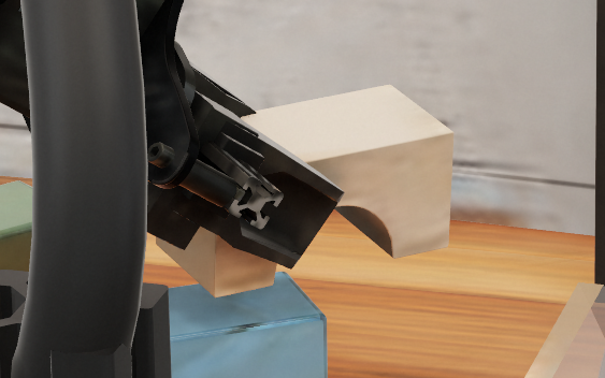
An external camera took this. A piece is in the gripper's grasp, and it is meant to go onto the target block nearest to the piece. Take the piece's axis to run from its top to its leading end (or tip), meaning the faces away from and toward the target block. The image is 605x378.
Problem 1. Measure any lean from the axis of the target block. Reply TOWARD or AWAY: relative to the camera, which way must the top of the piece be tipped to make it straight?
AWAY

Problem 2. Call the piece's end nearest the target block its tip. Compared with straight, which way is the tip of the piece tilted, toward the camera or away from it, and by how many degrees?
Away from the camera, 4.4°

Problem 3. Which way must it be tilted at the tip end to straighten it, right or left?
right

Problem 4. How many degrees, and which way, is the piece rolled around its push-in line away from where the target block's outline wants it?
9.8° counterclockwise.

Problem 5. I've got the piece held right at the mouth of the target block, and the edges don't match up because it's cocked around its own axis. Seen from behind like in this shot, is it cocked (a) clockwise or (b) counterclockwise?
b

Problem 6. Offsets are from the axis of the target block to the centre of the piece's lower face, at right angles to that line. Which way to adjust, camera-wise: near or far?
Near.

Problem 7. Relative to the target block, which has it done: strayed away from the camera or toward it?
away

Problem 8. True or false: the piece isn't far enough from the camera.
False

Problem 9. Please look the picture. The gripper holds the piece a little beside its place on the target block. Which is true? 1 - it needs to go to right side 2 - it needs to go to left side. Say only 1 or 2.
2
